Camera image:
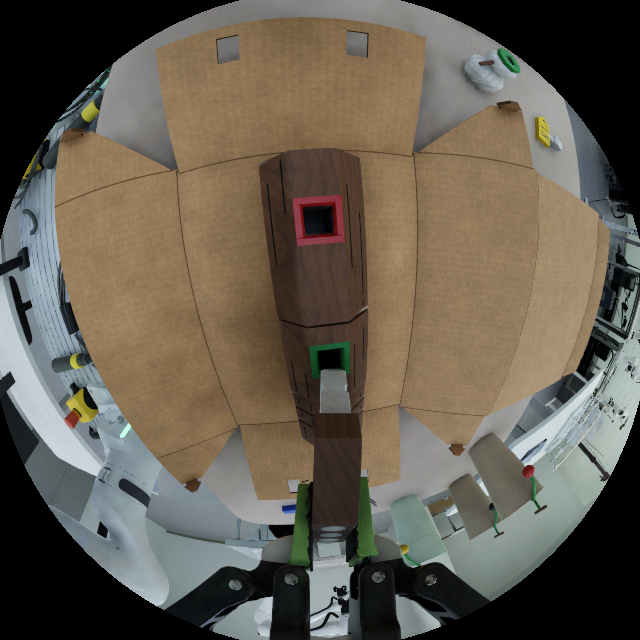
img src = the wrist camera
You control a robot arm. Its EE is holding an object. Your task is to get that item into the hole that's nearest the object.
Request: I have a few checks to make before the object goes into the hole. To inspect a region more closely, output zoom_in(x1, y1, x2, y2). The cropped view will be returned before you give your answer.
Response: zoom_in(270, 330, 390, 450)
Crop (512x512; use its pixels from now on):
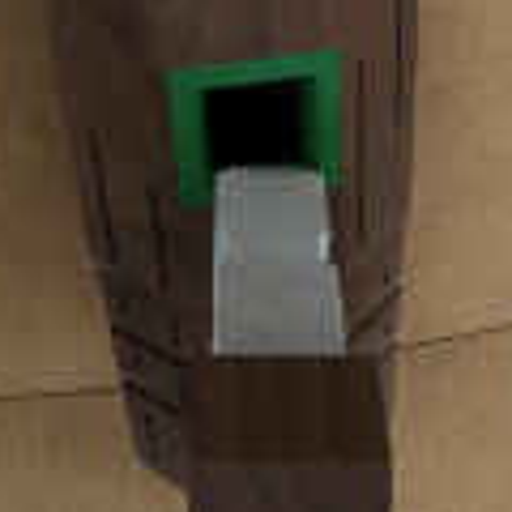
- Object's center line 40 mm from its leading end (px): (280, 467)
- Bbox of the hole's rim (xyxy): [197, 76, 315, 184]
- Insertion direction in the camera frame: [-0.12, -0.39, 0.91]
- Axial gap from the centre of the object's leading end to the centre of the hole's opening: 7.5 mm
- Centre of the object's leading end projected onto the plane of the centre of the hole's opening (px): (255, 159)
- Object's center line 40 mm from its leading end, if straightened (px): (339, 459)
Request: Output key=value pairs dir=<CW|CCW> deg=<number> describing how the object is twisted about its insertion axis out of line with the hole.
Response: dir=CW deg=6
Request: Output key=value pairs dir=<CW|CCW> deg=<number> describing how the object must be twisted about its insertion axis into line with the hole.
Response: dir=CCW deg=6
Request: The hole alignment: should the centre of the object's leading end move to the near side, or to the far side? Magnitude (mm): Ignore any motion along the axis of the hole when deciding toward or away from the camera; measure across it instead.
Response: Near side, 4.0 mm
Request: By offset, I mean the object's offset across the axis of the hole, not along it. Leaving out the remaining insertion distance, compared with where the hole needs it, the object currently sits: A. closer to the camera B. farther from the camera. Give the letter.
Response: B
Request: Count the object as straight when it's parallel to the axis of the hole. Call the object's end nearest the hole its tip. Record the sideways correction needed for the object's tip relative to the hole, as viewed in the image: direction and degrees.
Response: Left, 7°
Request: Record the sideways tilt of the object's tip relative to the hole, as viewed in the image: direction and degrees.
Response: Right, 7°
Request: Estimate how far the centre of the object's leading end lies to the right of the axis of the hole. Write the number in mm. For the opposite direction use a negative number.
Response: -1.2
